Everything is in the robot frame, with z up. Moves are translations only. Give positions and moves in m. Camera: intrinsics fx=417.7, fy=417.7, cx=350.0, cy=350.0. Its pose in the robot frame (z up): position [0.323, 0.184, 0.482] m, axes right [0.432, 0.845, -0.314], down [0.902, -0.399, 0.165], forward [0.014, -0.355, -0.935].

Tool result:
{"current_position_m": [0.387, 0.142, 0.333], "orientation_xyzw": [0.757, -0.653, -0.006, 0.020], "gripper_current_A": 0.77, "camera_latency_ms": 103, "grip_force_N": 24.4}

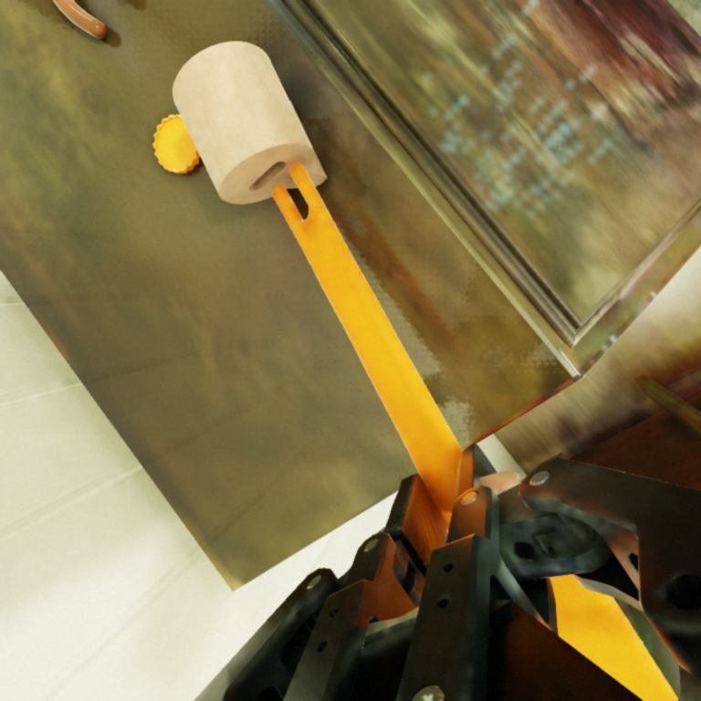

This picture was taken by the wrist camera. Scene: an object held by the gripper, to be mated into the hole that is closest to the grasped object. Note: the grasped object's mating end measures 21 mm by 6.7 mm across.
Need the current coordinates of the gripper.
[0.387, 0.142, 0.333]
